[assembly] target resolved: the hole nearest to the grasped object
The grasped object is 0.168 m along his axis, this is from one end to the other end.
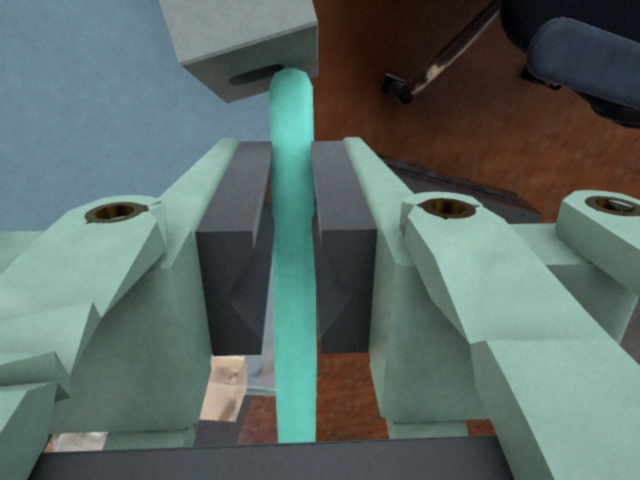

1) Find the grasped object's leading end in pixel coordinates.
(290, 69)
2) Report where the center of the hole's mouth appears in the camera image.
(256, 75)
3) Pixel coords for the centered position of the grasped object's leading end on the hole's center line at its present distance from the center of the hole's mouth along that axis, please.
(258, 79)
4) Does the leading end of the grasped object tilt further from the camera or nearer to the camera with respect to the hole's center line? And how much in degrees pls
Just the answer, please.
nearer, 1°
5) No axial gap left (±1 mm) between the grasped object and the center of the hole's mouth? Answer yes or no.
yes
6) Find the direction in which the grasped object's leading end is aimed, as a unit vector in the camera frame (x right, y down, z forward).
[0.00, -0.99, -0.14]
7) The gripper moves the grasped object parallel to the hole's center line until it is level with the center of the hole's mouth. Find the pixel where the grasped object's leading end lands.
(289, 65)
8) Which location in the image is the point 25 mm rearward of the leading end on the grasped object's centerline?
(292, 175)
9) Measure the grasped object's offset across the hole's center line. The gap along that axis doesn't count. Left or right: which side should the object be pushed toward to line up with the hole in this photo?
left
